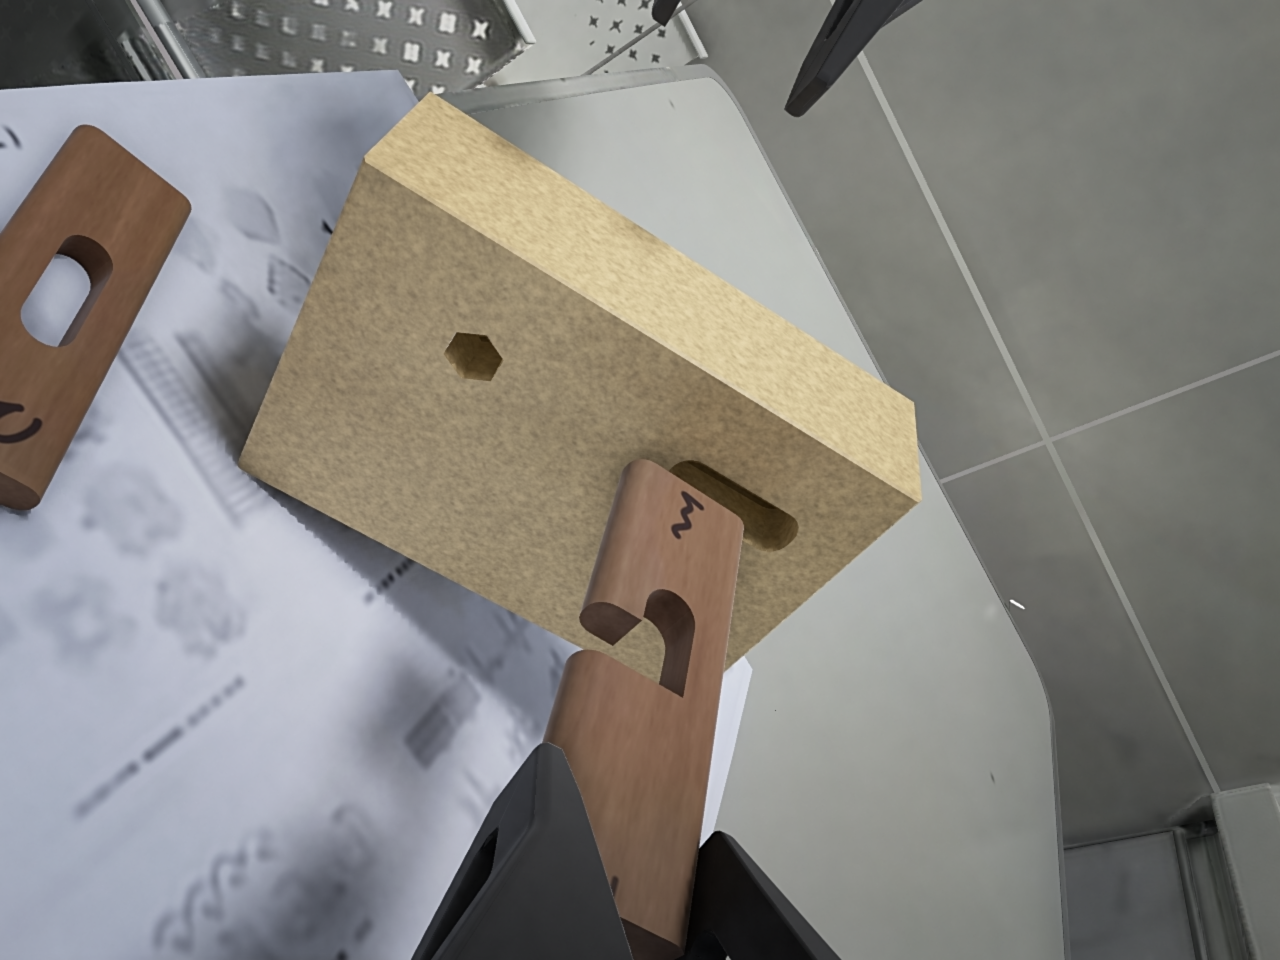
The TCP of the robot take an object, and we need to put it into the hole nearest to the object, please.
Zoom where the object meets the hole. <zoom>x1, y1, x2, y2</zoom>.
<zoom>320, 240, 990, 910</zoom>
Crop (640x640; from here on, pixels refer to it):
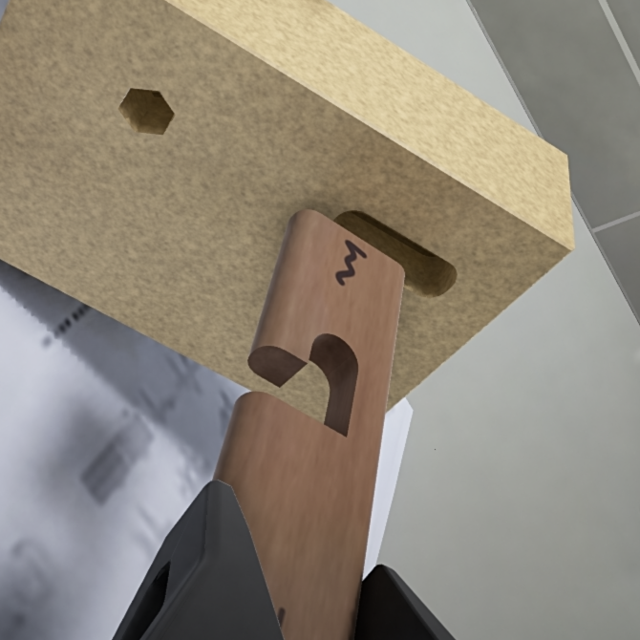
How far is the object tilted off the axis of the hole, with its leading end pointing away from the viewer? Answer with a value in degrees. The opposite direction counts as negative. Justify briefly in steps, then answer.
If it were straight, the object would be seen about 41° from end-on
It's seen about 42° from end-on
Its rear end leans 42 - 41 = 1° away from the viewer, so its leading end points toward the viewer
So: -1
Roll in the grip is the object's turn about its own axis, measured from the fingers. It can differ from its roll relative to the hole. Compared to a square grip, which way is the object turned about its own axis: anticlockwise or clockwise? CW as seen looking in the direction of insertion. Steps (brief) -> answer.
Across its leading end, its midline runs from (292, 216) to (399, 283)
Square in the fingers, that would run from (291, 217) to (400, 282)
So it's rolled about 2° clockwise
So: Clockwise
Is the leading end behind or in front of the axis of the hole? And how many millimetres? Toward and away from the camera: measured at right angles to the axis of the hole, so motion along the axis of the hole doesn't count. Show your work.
Leading end at (346, 250), hole at (392, 255)
Gap along the axis ≈ 6.8 mm
Pushed straight in, it lands at (350, 230)
Its miss has a component of 16.7 px toward the viewer
Scale that way ≈ 3.4 px/mm
Offset = 16.7 / 3.4 = 4.9 mm
So: In front, 4.9 mm
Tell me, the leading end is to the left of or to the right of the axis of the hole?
Left
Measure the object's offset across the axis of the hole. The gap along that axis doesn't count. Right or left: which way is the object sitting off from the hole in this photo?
left
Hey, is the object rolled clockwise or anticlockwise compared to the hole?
Clockwise
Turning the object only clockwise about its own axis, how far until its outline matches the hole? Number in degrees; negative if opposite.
-3
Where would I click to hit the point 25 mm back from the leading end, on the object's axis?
(328, 334)
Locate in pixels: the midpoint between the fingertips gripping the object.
(282, 552)
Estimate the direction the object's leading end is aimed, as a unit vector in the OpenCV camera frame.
[0.17, -0.64, 0.75]
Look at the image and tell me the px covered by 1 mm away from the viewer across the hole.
3.4
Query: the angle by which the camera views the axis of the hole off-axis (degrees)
41 deg
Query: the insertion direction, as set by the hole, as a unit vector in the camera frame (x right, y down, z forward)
[0.17, -0.63, 0.76]
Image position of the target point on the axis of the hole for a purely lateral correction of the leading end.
(389, 275)
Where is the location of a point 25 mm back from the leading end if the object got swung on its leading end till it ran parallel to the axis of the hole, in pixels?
(329, 332)
